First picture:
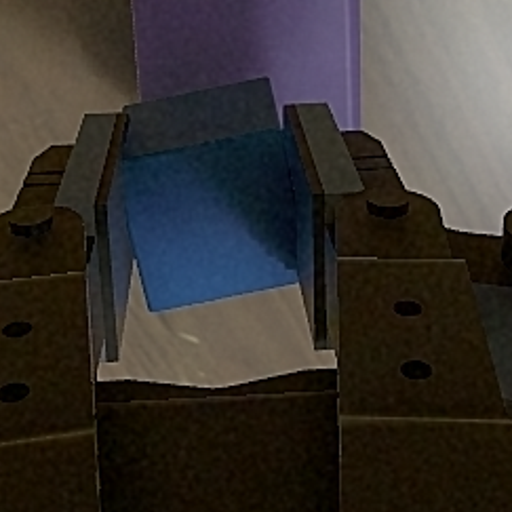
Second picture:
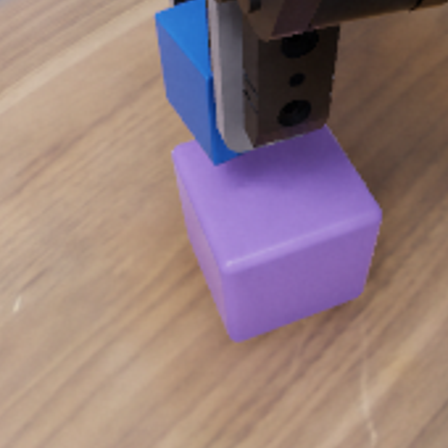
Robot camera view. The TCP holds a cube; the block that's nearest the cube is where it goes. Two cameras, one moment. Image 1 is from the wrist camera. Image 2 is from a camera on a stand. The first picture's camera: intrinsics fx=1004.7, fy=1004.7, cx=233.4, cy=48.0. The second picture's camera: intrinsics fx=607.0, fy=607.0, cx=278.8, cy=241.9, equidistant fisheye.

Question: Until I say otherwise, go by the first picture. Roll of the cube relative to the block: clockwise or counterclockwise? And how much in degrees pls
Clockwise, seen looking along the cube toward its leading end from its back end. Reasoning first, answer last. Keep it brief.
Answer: Across its leading end, its midline runs from (138, 173) to (282, 143)
Matched to the block, that would run from (136, 162) to (284, 153)
So it's rolled about 9° counterclockwise
So: 9° counterclockwise
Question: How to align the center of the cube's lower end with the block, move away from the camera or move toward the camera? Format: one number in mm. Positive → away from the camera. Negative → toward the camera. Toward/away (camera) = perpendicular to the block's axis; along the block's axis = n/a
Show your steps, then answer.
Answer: The first picture: leading end at (210, 158), block at (250, 91)
The second picture: leading end at (238, 110), block at (273, 176)
Let g be the gap along the axis, d the offset away from the first picture's camera, and s the offset to the right in the first picture
s ≈ -7.9 mm
In the first picture it looks 10.2 mm out along the axis: 0.34 g + 0.94 d + 0.06 s = 10.2
In the second picture it looks 14.9 mm out along the axis: 0.64 g - 0.31 d - 0.7 s = 14.9
Solving: g = 17.1 mm, d = 5.2 mm
So: -5.2
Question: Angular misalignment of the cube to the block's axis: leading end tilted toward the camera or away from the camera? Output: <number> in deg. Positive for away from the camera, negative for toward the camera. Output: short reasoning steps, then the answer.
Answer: If it were straight, the cube would be seen about 23° from end-on
It's seen about 23° from end-on
Its back end leans 23 - 23 = 0°
So: 0
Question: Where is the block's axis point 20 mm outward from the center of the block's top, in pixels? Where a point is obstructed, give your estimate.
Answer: (256, 132)
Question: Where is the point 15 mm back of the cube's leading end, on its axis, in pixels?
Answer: (212, 195)
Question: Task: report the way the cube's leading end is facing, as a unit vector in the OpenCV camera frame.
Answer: [-0.04, -0.28, 0.96]
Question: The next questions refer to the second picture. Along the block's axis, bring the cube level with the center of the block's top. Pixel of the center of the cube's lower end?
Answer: (241, 160)
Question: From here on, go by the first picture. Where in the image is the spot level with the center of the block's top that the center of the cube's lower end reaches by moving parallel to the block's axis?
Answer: (209, 121)
